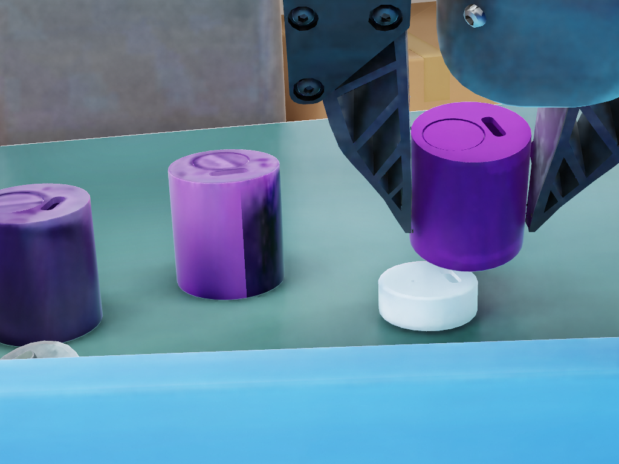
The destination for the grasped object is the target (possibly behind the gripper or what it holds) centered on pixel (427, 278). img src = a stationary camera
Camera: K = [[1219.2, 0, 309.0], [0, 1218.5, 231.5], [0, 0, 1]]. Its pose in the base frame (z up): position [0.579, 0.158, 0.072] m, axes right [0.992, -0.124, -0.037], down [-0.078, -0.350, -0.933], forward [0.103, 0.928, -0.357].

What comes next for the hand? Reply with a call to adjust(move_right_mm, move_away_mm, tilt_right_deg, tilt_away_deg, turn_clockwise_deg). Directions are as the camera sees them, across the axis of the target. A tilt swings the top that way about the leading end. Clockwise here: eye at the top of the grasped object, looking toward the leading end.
adjust(-9.0, -15.4, -1, 14, 0)

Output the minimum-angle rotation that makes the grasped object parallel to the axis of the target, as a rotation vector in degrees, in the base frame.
[-14, 2, 0]

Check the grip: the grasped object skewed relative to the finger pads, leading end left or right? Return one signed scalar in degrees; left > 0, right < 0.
-1

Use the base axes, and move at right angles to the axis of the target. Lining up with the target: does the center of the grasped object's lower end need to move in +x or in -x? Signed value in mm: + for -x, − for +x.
+12.3

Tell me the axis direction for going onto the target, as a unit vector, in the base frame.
[0.00, 0.00, -1.00]
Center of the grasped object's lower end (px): (466, 238)
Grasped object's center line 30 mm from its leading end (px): (470, 130)
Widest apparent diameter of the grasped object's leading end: 114 px
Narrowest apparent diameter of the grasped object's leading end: 65 px
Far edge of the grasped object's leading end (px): (465, 206)
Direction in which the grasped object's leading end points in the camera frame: [0.04, 0.82, 0.58]
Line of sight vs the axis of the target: 67 degrees
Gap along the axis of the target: 4.2 mm
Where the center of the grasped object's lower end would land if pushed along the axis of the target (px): (465, 254)
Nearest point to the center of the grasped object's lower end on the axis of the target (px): (427, 262)
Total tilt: 14 degrees
